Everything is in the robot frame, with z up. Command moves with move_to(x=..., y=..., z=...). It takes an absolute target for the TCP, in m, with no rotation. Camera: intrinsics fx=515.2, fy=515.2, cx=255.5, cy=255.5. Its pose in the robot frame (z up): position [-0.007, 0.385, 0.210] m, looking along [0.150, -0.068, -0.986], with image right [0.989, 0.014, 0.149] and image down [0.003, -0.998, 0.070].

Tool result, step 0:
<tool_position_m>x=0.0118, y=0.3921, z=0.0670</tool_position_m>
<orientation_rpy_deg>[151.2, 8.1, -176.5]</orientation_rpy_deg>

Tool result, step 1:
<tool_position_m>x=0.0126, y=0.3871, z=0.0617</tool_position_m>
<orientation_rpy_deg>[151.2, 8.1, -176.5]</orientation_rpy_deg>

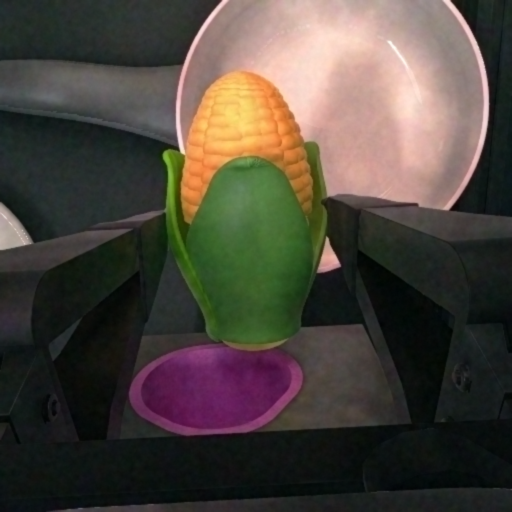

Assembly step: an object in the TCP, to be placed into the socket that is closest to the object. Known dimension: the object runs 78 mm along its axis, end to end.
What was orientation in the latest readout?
[151.2, 8.1, -176.5]
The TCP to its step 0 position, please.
move_to(x=0.0118, y=0.3921, z=0.0670)
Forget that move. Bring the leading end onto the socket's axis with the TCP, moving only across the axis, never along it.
move_to(x=-0.0005, y=0.3845, z=0.0665)
